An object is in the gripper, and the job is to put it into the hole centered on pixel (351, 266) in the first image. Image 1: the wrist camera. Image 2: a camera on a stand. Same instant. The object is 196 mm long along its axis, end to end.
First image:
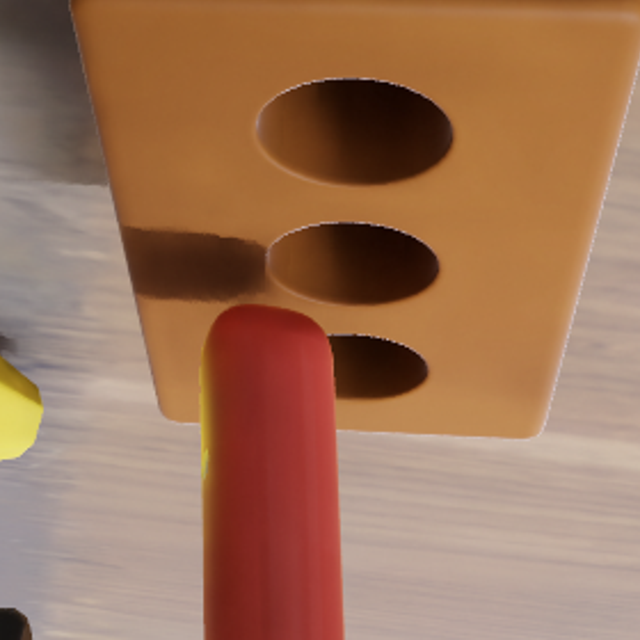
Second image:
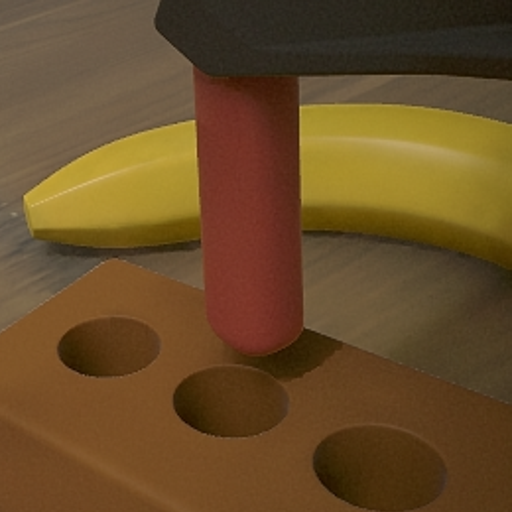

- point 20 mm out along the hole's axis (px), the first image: [347, 430]
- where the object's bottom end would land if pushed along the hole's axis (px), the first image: [268, 270]
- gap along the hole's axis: 6.1 mm
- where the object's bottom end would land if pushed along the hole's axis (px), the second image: [253, 368]
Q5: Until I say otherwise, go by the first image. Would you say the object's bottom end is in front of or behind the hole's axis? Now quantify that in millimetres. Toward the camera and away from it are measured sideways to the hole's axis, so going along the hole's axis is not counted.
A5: behind, 2.1 mm
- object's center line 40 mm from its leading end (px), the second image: [262, 138]
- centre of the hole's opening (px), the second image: [230, 399]
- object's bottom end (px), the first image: [265, 317]
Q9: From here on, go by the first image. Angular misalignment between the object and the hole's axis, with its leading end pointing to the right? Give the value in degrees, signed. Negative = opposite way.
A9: 0
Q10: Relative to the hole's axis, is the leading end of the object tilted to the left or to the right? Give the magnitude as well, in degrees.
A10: 0°
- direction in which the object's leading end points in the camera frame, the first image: [0.06, -0.77, 0.64]
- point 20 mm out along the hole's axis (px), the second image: [231, 306]
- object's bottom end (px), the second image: [254, 341]
